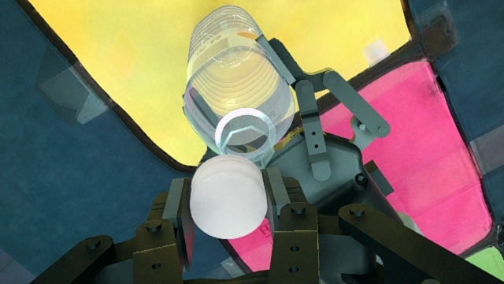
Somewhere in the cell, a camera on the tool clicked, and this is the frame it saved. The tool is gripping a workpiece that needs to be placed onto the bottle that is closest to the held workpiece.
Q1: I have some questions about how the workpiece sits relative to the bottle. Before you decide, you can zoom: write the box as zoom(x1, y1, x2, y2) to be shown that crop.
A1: zoom(140, 60, 320, 240)
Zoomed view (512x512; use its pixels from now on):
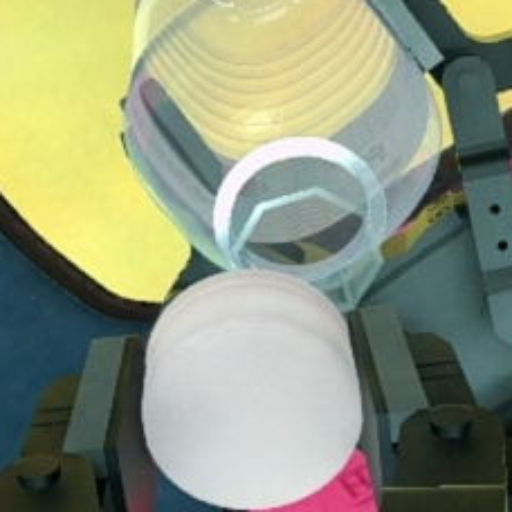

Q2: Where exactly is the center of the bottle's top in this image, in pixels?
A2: (307, 258)

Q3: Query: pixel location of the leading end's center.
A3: (250, 363)

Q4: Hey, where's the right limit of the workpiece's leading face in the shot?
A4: (353, 348)

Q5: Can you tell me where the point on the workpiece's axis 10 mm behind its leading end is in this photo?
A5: (252, 395)

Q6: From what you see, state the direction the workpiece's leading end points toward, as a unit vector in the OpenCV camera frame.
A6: [-0.07, -0.39, 0.92]

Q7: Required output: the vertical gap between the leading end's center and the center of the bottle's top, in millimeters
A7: 27

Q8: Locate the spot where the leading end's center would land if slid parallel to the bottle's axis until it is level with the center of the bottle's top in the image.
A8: (242, 279)

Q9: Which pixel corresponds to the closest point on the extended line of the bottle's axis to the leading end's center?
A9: (323, 339)

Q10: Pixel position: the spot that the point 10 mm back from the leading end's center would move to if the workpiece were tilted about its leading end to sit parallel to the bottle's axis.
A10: (254, 400)

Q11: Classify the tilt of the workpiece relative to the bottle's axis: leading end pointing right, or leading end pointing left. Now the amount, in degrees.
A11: 1° right

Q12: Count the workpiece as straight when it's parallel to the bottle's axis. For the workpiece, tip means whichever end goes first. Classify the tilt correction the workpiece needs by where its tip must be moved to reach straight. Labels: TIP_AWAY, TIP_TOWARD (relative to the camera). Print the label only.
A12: TIP_TOWARD

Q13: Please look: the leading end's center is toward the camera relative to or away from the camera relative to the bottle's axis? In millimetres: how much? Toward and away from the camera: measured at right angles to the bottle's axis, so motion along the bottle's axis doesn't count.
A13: 2 mm away

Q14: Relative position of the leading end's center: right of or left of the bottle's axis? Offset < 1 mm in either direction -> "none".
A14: left
